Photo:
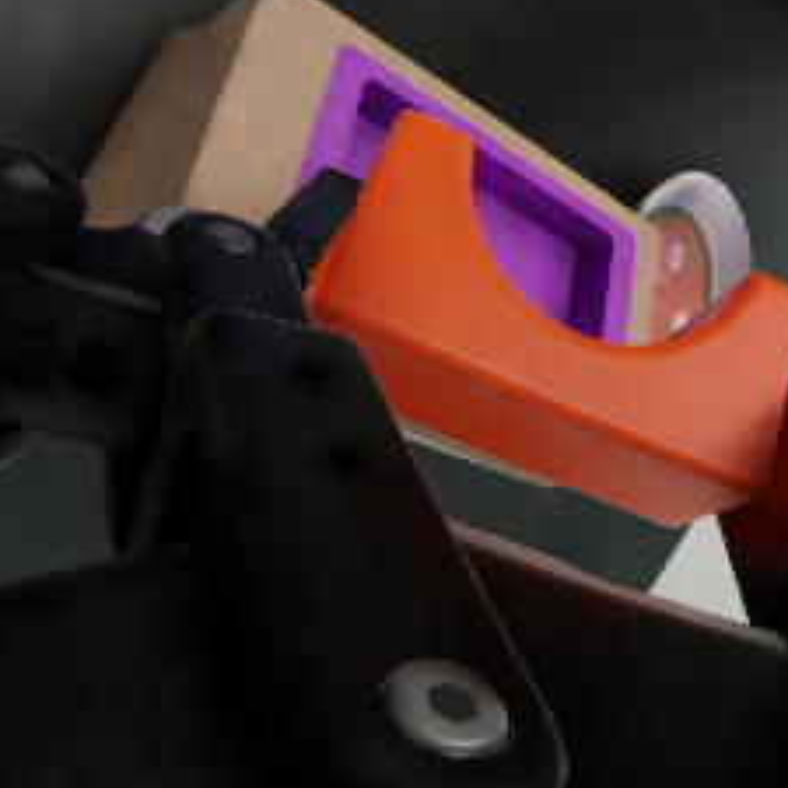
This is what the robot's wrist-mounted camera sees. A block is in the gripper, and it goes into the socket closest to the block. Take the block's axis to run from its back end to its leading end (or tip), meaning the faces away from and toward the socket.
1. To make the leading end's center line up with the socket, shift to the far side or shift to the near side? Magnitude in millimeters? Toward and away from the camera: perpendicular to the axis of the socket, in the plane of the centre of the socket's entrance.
far side, 27.8 mm
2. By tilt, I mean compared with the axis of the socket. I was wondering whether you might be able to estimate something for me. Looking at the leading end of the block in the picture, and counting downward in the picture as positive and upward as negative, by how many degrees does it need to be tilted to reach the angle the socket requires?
-14°
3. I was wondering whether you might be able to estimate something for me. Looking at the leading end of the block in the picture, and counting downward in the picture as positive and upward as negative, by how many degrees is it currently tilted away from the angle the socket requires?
+14°
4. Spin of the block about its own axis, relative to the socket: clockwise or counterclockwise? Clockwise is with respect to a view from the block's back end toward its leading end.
clockwise
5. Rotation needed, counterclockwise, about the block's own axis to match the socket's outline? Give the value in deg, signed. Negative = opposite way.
10
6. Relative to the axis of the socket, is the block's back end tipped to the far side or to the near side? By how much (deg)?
near side, 24°
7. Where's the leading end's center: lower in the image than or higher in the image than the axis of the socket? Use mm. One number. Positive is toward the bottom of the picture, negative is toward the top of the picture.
21.3
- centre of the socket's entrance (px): [486, 239]
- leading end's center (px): [520, 366]
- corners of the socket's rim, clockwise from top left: [366, 74], [614, 235], [595, 389], [317, 245]
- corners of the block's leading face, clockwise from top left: [370, 198], [724, 359], [675, 532], [289, 369]
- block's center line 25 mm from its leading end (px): [574, 311]
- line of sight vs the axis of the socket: 45°
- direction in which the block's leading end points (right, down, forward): [-0.32, 0.39, 0.86]
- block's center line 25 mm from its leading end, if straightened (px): [651, 331]
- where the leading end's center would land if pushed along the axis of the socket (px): [412, 393]
